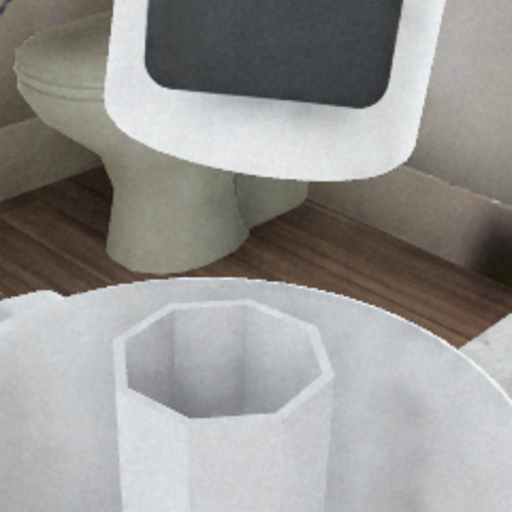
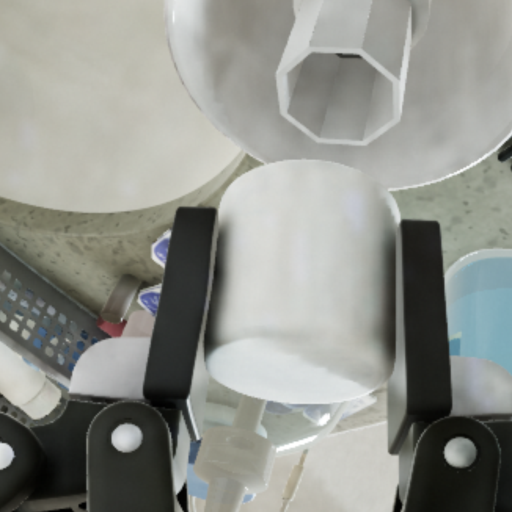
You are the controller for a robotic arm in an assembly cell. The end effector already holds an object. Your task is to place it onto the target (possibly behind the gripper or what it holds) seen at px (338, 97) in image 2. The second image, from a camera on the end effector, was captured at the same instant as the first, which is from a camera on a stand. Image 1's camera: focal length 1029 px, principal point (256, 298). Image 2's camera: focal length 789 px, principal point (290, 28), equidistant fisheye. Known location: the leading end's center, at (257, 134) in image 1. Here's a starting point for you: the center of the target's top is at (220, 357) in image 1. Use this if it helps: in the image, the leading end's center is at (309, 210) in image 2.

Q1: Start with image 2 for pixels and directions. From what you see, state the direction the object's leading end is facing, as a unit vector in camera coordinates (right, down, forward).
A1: [0.08, -0.66, 0.75]

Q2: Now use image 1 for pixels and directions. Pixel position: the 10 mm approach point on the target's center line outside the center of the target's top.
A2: (221, 289)

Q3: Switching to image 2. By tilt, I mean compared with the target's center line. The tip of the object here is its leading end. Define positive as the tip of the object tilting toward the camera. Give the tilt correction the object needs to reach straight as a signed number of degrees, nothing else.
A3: -6

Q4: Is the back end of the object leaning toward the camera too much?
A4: No

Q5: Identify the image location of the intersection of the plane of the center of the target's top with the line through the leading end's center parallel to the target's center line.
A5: (335, 111)

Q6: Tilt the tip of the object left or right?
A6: Right

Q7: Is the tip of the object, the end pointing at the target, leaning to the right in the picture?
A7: No

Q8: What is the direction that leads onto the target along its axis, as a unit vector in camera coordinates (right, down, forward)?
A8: [0.20, -0.55, 0.81]

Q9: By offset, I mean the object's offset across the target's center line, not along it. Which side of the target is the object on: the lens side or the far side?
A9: the far side

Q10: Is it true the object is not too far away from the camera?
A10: No

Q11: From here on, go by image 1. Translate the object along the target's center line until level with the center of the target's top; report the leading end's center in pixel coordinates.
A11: (251, 359)

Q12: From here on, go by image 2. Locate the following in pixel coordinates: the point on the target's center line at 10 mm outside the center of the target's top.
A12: (330, 127)

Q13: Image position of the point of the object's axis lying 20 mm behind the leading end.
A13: (303, 300)

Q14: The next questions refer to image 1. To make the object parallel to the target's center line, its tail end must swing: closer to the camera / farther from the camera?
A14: Closer
